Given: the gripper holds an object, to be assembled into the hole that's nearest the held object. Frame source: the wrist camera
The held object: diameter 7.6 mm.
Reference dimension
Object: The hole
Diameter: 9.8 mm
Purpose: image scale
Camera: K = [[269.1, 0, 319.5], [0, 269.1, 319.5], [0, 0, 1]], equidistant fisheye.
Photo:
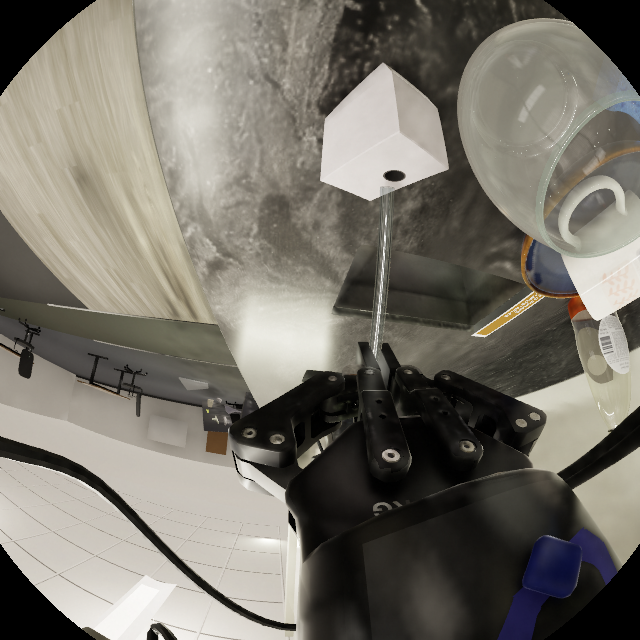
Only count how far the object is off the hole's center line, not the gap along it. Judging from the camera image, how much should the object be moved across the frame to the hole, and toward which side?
4 mm toward the right
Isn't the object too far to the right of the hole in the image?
No
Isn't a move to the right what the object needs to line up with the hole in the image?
Yes
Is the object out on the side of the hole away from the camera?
Yes
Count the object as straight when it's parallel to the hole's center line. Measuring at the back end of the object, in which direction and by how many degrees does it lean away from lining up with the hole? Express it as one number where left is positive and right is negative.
+3.6°
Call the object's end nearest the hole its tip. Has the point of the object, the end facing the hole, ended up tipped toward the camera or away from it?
Toward the camera
